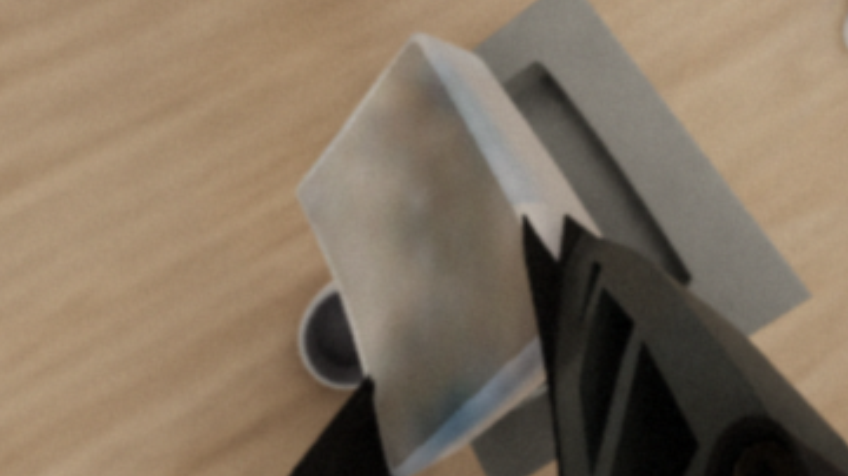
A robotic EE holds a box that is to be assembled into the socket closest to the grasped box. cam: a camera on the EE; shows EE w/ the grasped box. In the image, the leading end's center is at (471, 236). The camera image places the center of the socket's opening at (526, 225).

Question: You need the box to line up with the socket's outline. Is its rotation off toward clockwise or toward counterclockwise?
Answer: It's off toward counterclockwise.
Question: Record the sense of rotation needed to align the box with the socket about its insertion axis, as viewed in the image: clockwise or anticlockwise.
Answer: clockwise
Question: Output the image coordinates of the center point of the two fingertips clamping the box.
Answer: (468, 279)
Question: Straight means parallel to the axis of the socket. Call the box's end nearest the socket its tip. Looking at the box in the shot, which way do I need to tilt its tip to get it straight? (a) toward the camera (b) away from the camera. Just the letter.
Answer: b
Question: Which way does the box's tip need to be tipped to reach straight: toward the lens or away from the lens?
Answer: Away from the lens, by 15°.
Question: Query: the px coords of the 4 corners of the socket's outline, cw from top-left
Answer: (381, 175), (541, 54), (704, 286), (511, 413)
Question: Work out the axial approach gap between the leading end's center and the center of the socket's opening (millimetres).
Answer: 23.5
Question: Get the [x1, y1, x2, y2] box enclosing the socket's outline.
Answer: [381, 54, 704, 413]
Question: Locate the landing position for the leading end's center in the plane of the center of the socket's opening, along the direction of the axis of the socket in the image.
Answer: (507, 230)
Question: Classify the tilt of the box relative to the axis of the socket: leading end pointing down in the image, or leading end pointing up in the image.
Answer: down
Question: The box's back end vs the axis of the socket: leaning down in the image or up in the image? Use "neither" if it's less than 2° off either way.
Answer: up
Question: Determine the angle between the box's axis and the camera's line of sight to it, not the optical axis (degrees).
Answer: 37
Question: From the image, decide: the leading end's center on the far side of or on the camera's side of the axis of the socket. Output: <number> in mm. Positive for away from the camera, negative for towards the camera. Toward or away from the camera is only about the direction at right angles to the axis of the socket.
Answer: 5.0
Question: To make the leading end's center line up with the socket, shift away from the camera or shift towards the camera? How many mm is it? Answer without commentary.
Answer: 5.0 mm towards
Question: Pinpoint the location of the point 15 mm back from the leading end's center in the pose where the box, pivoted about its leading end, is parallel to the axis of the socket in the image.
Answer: (441, 242)
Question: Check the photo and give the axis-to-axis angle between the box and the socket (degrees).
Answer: 16
